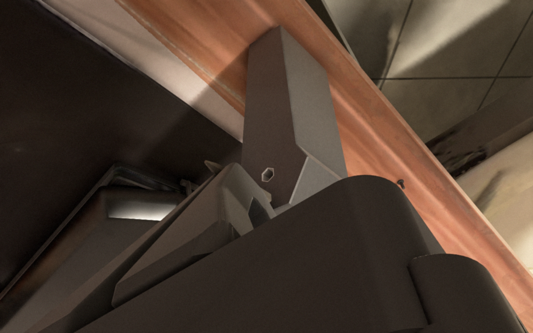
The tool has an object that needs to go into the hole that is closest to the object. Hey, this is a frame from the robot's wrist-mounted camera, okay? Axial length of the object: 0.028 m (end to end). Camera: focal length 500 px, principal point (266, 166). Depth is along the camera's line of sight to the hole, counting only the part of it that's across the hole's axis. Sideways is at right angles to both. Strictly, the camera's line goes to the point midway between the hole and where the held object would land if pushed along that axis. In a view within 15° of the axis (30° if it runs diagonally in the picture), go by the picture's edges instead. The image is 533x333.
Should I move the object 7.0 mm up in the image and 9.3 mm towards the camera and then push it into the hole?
Not yet. That move goes the wrong way. Swing the object's rear end 3° away from the camera, pivoting on its leading end. Shift the object 7.0 mm up in the image and 9.3 mm away from the camera. Then guide it straight in.
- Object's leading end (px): (266, 199)
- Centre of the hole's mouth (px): (267, 174)
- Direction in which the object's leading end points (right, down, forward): [0.60, 0.42, 0.68]
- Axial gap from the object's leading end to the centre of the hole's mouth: 3.0 mm
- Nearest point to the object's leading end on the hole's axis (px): (261, 170)
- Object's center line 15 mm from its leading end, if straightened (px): (234, 179)
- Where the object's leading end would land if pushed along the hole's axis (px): (272, 203)
